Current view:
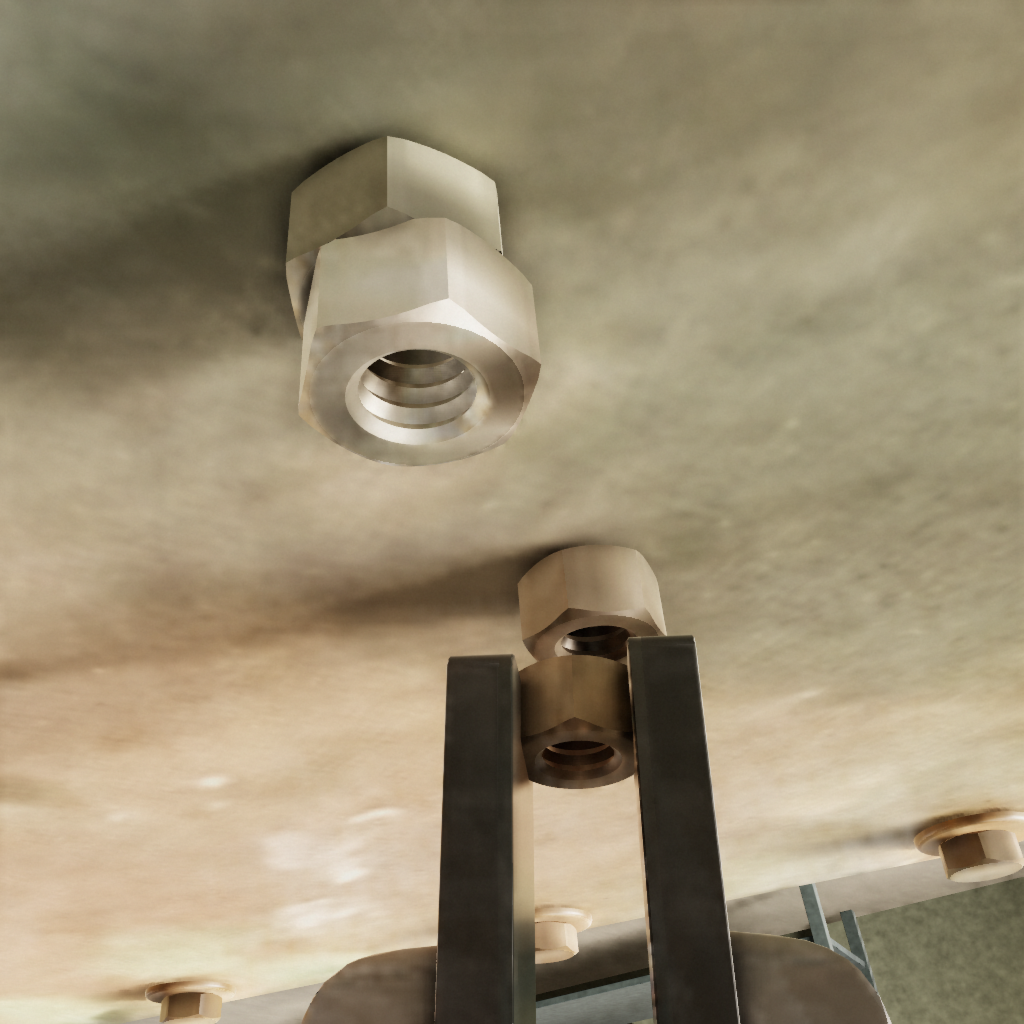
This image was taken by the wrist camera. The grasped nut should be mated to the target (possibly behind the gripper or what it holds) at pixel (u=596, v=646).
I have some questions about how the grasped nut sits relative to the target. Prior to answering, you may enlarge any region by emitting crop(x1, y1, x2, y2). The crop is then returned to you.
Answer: crop(380, 500, 700, 820)
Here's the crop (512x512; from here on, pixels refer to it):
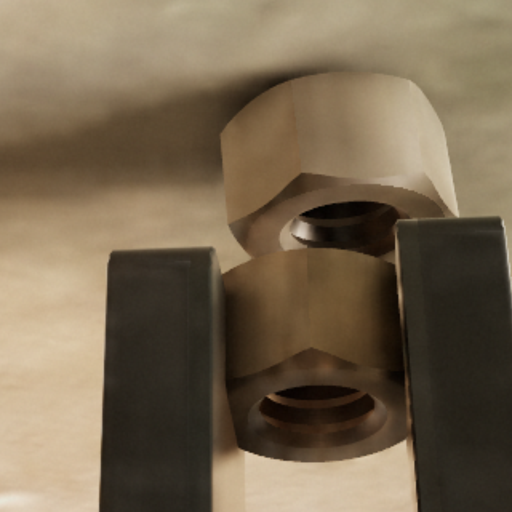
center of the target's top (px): (345, 234)
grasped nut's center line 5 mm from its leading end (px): (315, 366)
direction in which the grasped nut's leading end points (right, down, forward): [0.00, -0.77, 0.64]
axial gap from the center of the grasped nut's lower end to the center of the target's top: 3 mm
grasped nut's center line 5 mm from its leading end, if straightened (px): (320, 368)
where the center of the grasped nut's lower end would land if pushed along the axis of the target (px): (307, 259)
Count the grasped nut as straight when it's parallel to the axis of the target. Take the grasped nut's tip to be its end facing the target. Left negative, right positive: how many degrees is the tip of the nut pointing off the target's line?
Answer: 3°
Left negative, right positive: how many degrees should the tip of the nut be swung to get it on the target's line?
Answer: -3°
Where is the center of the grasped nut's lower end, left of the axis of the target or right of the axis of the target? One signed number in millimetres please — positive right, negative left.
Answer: -3
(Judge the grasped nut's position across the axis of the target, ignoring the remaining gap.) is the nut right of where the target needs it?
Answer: no
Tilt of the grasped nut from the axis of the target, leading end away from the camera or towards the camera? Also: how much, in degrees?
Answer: away, 5°
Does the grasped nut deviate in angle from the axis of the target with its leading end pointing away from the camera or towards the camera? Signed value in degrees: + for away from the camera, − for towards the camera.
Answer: 5
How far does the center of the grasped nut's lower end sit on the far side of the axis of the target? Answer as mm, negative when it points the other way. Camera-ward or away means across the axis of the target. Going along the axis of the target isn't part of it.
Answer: 3
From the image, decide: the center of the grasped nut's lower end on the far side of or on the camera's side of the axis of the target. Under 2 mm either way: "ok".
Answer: far side
